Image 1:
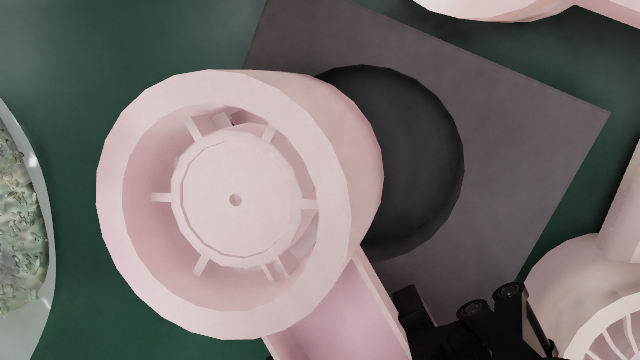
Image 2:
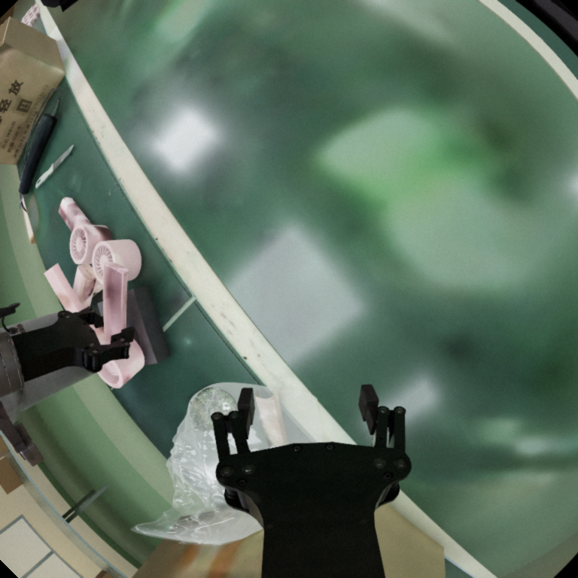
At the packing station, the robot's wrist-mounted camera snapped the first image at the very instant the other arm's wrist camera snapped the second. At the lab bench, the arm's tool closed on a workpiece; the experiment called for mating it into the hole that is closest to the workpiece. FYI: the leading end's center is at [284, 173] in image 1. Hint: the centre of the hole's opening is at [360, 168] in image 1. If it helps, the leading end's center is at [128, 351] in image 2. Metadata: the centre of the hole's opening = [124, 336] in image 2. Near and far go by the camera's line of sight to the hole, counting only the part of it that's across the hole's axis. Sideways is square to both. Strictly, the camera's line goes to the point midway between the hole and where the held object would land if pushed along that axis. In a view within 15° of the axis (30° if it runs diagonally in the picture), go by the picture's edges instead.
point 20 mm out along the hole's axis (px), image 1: [356, 186]
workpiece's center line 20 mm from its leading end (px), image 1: [261, 186]
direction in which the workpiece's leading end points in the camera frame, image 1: [0.26, -0.18, 0.95]
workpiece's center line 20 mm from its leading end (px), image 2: [119, 358]
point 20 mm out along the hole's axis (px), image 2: [114, 340]
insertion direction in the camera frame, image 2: [0.24, -0.16, 0.96]
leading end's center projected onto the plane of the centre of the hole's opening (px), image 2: [132, 349]
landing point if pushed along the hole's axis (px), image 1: [289, 166]
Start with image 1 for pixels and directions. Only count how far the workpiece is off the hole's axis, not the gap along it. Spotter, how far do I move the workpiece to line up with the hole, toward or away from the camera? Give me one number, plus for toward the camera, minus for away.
+8.7 mm
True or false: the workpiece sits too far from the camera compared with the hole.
True
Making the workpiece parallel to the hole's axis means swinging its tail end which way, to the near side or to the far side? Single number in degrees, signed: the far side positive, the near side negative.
1
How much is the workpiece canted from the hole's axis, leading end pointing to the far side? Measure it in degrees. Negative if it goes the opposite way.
1
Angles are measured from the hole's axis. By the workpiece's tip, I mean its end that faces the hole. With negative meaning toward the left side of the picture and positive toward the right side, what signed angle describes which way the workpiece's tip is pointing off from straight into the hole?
+9°
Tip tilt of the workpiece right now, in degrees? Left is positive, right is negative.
-9°
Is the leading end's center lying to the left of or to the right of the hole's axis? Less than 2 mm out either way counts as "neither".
left
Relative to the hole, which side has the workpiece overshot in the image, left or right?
Left
